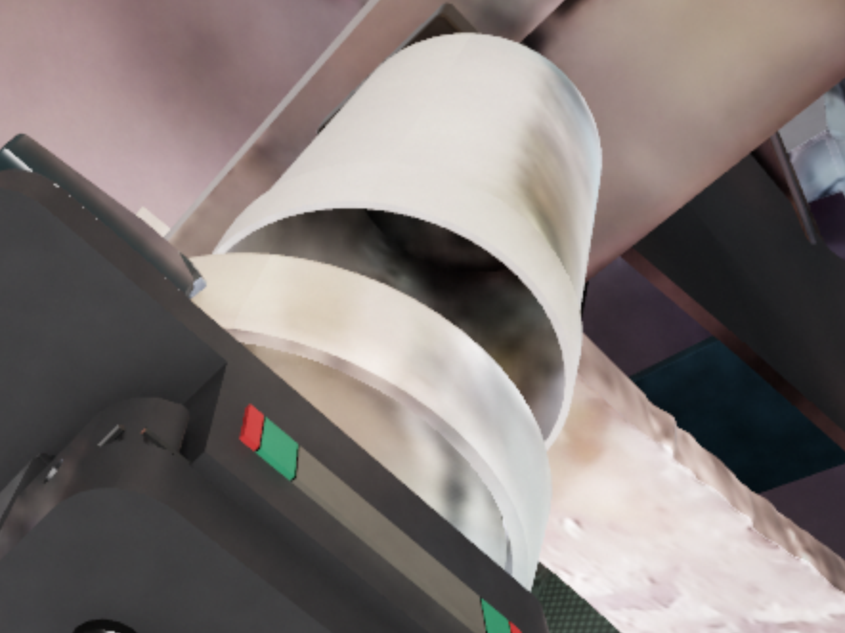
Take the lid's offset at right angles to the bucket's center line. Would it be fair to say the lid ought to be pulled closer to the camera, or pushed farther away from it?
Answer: pushed

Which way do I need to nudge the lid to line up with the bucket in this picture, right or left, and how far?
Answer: Right, 8.0 mm

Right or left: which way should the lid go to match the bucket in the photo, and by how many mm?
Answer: Right, 8.0 mm
